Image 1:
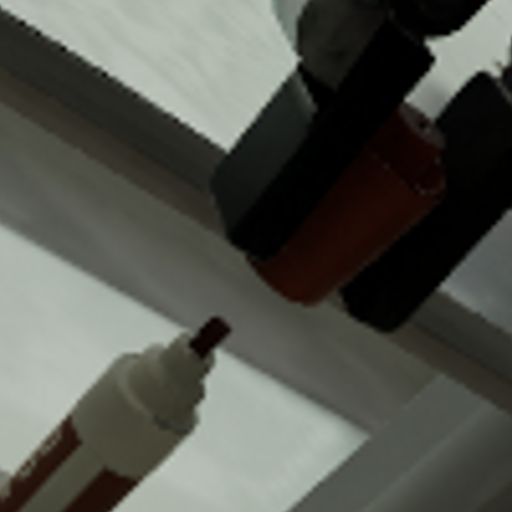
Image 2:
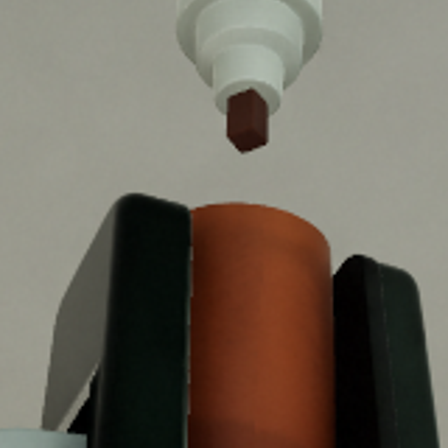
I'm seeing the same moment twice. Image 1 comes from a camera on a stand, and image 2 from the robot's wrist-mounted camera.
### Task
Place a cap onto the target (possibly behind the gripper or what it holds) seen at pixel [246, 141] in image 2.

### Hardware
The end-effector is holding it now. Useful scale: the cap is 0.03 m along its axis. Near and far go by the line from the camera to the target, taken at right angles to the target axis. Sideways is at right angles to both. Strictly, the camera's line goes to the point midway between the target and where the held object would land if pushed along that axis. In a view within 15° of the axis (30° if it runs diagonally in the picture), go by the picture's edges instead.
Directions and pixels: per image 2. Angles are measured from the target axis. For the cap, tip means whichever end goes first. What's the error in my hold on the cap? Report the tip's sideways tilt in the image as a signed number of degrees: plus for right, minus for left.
2°
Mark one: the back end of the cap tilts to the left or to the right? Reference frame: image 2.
left
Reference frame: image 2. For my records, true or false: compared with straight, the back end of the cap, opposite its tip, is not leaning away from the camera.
False
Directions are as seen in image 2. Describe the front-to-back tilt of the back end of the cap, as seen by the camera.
Leaning away from the camera
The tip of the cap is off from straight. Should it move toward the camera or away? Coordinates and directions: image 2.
away
